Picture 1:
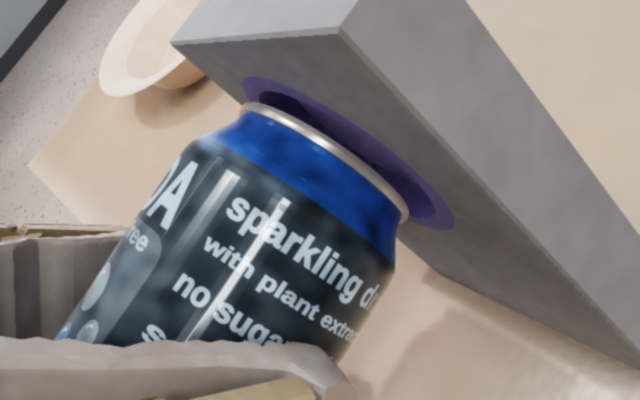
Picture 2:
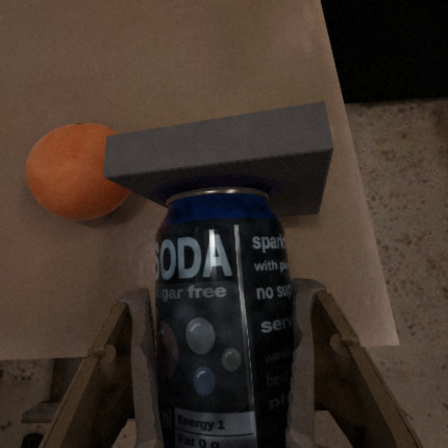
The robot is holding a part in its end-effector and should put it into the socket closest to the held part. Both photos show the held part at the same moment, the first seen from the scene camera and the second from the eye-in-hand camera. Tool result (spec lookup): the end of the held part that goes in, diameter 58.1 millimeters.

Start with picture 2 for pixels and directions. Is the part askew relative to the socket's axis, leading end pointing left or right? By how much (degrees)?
left, 1.0°
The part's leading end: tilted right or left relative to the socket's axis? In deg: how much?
left, 1.0°
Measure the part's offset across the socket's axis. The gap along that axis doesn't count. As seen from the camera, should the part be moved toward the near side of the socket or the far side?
far
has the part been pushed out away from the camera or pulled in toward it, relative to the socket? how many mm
pulled in toward the camera, 5.2 mm
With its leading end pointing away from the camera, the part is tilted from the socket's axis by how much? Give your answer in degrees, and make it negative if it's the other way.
-0.8
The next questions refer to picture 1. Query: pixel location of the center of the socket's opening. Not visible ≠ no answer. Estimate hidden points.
(345, 158)
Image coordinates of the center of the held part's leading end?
(326, 161)
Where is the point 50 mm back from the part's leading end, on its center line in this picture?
(222, 314)
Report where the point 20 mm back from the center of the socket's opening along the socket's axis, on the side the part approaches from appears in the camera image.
(305, 216)
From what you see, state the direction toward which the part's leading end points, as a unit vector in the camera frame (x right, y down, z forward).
[0.55, -0.83, 0.13]
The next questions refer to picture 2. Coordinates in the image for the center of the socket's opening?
(217, 193)
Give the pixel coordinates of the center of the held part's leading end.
(217, 199)
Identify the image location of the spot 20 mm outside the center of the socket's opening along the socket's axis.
(219, 230)
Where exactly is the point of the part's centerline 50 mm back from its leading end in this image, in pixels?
(223, 301)
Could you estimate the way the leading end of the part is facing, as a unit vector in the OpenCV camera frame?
[-0.05, -0.93, 0.36]
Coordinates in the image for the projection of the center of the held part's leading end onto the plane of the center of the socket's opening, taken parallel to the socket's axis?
(216, 191)
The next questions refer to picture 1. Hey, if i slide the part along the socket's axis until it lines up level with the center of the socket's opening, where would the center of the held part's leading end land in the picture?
(334, 148)
